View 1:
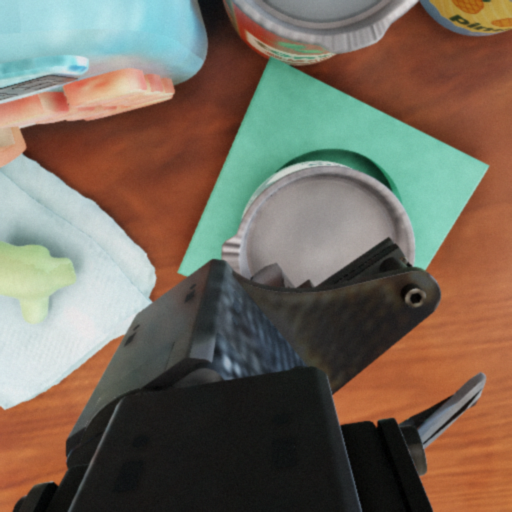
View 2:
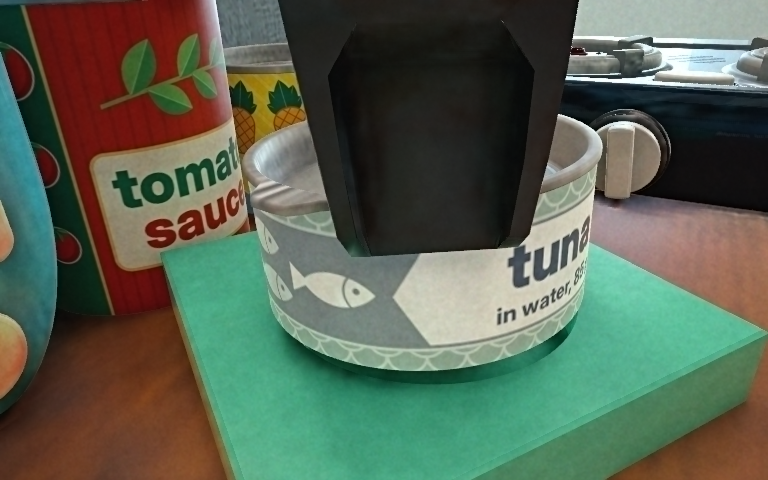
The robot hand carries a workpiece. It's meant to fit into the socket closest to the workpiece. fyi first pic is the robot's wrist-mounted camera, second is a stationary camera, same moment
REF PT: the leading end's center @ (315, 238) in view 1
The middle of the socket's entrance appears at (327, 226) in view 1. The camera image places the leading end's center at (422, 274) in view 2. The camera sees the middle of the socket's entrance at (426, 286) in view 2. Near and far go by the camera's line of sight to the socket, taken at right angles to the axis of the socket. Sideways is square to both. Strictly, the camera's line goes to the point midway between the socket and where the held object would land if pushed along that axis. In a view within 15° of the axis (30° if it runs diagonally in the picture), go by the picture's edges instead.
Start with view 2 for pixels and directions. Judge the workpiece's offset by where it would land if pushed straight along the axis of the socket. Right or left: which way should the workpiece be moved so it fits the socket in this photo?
right

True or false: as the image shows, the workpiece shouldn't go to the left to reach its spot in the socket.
True

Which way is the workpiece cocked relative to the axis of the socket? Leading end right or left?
Right

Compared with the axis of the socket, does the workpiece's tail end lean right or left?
Left

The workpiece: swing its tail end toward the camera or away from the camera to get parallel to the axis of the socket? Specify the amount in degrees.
Toward, 1°

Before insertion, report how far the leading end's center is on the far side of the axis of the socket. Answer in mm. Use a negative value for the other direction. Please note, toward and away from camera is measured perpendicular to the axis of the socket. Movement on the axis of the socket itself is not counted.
-7.3
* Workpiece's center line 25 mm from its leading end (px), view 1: (322, 254)
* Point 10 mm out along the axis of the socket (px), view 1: (331, 232)
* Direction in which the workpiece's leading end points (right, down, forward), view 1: [0.01, -0.28, 0.96]
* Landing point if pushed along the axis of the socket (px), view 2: (422, 303)
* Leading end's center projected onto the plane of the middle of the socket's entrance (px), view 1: (312, 233)
